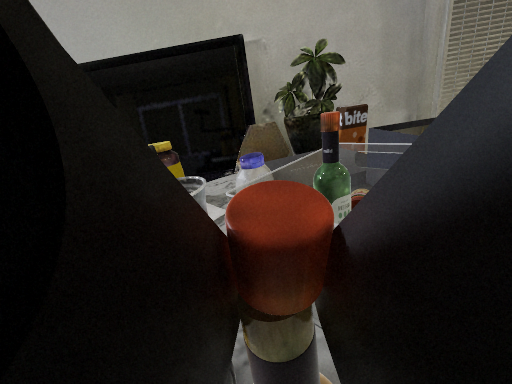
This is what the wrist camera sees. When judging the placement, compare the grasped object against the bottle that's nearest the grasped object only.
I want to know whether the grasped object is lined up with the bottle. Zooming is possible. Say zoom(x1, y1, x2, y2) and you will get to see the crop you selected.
zoom(170, 160, 390, 380)
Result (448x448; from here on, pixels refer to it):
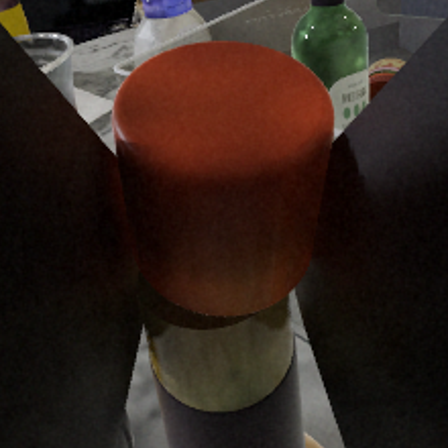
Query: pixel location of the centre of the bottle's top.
[208, 260]
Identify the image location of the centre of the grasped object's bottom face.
[220, 226]
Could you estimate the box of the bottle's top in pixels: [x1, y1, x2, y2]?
[133, 210, 286, 329]
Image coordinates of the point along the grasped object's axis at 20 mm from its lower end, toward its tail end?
[221, 107]
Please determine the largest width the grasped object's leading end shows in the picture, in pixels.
183 px
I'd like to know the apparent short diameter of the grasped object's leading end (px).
156 px
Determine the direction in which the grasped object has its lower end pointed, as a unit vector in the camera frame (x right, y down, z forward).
[0.05, 0.83, 0.56]
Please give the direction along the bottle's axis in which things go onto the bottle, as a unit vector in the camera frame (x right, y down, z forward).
[0.15, 0.92, 0.36]
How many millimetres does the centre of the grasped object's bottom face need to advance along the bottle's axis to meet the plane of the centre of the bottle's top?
5.0 mm
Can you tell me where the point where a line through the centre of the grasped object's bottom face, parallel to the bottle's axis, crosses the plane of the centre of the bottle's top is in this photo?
[224, 256]
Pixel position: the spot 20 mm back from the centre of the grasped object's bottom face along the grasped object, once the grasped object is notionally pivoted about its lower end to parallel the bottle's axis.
[199, 88]
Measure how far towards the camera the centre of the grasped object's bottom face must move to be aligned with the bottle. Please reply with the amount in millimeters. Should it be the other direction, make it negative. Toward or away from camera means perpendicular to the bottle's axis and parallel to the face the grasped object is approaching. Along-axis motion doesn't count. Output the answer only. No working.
0.4
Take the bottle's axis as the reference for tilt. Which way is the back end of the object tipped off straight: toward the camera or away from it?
The back end is tipped toward the camera.
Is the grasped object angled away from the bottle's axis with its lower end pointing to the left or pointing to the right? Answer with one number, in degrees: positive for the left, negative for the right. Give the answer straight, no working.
5.5
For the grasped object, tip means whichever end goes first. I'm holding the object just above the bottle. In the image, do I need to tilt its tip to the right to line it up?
Yes
